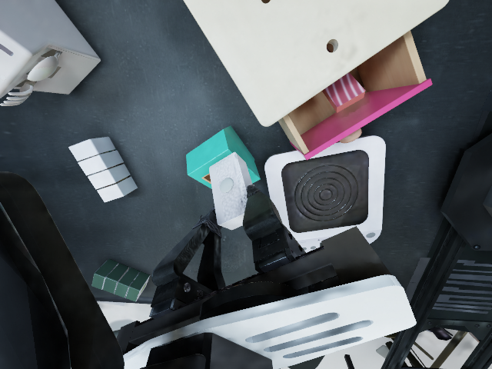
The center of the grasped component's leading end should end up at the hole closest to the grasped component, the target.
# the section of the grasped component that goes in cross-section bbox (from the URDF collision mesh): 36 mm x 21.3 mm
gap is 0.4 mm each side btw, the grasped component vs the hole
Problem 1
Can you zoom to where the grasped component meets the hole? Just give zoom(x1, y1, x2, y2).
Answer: zoom(170, 120, 290, 240)
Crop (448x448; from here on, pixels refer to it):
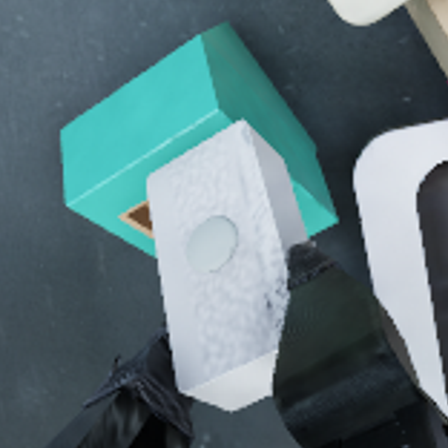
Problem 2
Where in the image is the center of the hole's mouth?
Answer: [192, 203]
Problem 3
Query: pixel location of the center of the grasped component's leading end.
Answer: [214, 165]
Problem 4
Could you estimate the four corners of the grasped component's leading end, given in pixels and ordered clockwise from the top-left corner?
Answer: [145, 176], [244, 117], [281, 154], [188, 207]
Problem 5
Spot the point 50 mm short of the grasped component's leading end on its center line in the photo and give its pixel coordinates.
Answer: [246, 307]
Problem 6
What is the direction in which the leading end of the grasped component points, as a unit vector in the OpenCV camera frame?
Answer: [-0.22, -0.81, 0.55]
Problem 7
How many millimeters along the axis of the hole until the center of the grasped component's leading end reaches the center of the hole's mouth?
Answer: 1.5 mm
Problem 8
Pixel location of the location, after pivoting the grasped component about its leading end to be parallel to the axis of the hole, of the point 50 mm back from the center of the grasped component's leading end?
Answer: [247, 306]
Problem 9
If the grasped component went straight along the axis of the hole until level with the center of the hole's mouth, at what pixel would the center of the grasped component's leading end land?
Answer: [213, 161]
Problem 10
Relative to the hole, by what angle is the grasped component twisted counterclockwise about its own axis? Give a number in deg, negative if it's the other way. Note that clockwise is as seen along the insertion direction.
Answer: -1
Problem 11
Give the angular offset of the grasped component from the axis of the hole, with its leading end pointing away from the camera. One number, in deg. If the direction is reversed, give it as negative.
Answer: -1
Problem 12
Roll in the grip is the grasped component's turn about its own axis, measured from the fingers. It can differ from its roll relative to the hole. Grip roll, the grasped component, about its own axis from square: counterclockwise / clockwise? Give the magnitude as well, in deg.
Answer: 0°
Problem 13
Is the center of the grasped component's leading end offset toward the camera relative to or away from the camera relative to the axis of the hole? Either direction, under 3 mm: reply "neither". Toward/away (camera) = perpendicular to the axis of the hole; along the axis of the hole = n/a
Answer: Toward
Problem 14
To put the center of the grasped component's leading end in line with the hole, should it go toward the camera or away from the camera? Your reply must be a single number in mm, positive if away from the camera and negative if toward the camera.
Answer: 17.8
